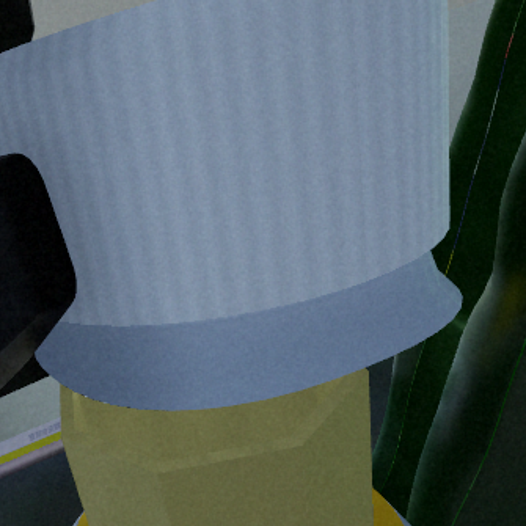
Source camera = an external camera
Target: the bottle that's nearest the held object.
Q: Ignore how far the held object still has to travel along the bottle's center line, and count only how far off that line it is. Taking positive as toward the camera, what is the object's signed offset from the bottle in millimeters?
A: +0.9 mm
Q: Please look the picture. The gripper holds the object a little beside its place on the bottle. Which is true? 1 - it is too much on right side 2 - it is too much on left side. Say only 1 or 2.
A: 1
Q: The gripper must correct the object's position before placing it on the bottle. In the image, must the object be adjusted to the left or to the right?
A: To the left
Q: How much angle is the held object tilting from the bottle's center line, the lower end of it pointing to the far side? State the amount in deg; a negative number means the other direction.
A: -7.9
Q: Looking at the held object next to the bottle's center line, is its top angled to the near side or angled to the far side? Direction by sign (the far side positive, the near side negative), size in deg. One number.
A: +7.9
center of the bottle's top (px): [197, 372]
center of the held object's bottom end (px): [223, 314]
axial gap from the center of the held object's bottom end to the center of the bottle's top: 6.6 mm
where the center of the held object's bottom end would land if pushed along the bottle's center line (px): [232, 371]
